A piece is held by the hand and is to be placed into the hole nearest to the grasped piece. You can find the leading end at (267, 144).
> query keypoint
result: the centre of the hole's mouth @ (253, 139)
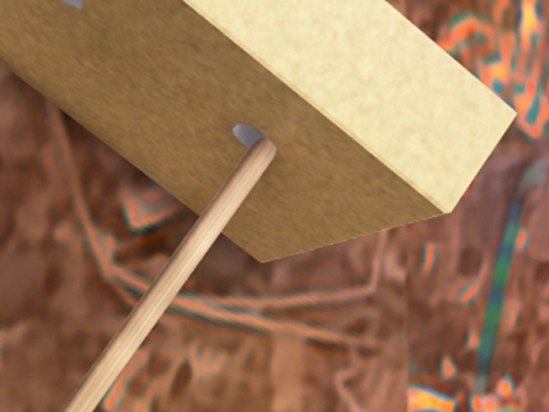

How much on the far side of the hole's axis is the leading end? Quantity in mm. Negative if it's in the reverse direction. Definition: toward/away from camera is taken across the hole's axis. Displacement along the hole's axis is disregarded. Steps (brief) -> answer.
Leading end at (267, 144), hole at (253, 139)
Gap along the axis ≈ 0.2 mm
Pushed straight in, it lands at (267, 144)
Its miss has a component of 4.7 px nearer to the camera
Scale that way ≈ 2.1 px/mm
Offset = 4.7 / 2.1 = 2.2 mm
Answer: -2.2

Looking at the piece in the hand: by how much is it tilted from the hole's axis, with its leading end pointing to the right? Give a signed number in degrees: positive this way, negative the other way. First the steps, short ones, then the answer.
Leading end at (267, 144)
50 mm back along its center line: (129, 336)
If it were straight, that would be at (132, 339)
The difference has a component of 4.4 px to the left
At about 4.85 px/mm, that's 4.4 / 4.85 = 0.9 mm
Its back end leans asin(0.9 / 50) = 1° that way, so its leading end points to the right
Answer: +1

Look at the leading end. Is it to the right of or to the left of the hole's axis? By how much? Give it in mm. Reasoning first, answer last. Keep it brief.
Leading end at (267, 144), hole at (253, 139)
Gap along the axis ≈ 0.2 mm
Pushed straight in, it lands at (267, 144)
Its miss has a component of 14.5 px to the right
Scale that way ≈ 4.74 px/mm
Offset = 14.5 / 4.74 = 3.1 mm
Answer: right, 3.1 mm
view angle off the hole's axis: 66°
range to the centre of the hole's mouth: 19.4 cm
